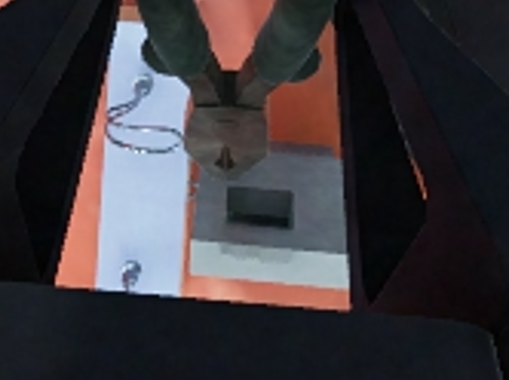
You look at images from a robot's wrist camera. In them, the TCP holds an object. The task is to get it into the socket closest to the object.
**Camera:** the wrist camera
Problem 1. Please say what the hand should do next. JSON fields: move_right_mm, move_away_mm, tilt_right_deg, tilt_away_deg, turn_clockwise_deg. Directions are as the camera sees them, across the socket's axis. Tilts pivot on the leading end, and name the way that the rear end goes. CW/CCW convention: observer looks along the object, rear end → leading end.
{"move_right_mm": 12.5, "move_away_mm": -1.5, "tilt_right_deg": 0, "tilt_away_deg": 10, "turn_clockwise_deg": 2}
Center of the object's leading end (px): [224, 172]
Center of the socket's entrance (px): [260, 207]
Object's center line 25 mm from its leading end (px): [226, 138]
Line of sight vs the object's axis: 20°
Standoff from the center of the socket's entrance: 13.9 mm
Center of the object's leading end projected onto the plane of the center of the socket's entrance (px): [222, 197]
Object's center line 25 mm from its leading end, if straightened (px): [227, 123]
